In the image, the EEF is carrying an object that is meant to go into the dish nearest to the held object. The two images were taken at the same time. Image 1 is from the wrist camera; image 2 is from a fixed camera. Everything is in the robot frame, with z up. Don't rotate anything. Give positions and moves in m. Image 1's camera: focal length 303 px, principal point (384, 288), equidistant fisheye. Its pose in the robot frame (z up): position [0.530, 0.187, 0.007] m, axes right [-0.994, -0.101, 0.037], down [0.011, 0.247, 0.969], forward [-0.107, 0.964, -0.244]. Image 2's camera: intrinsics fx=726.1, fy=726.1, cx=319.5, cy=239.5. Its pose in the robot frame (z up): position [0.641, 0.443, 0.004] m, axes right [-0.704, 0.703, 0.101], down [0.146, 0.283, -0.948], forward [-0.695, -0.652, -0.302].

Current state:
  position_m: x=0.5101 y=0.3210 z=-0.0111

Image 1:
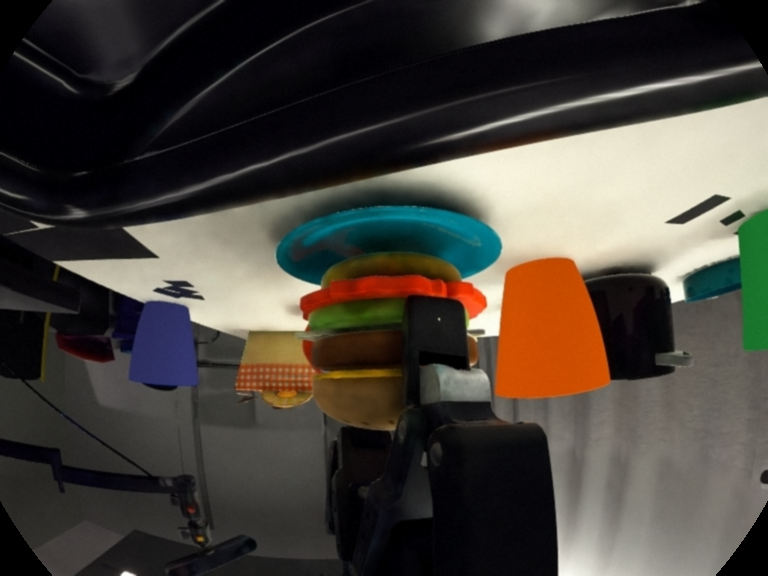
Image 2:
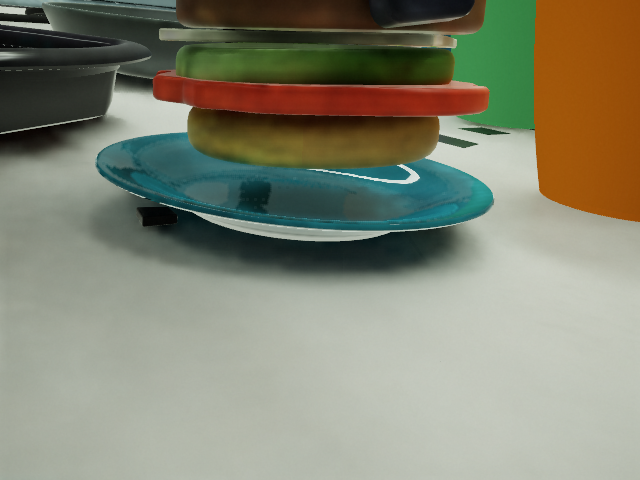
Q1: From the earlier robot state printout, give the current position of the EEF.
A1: x=0.5101 y=0.3210 z=-0.0111
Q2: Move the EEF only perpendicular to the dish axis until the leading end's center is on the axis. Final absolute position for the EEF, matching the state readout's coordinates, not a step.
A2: x=0.5112 y=0.3168 z=-0.0111
